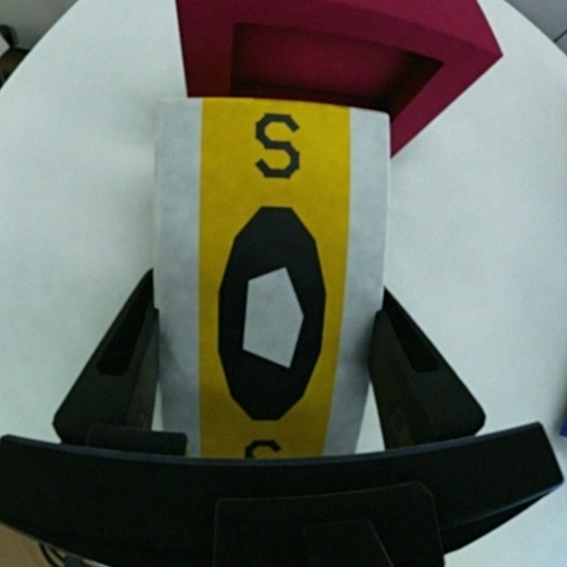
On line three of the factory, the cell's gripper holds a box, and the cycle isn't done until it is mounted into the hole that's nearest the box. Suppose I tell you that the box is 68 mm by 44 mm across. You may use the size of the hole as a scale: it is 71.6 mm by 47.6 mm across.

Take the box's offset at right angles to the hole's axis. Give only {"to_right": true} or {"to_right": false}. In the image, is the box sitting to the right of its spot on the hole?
{"to_right": false}

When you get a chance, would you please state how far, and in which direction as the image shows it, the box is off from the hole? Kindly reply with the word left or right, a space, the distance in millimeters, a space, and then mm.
left 22.3 mm

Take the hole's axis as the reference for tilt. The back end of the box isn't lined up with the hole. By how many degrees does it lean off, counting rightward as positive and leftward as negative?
-3°

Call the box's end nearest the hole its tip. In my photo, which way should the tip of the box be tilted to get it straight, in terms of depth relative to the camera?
Away from the camera

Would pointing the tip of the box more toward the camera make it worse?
Yes

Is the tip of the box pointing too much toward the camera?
Yes
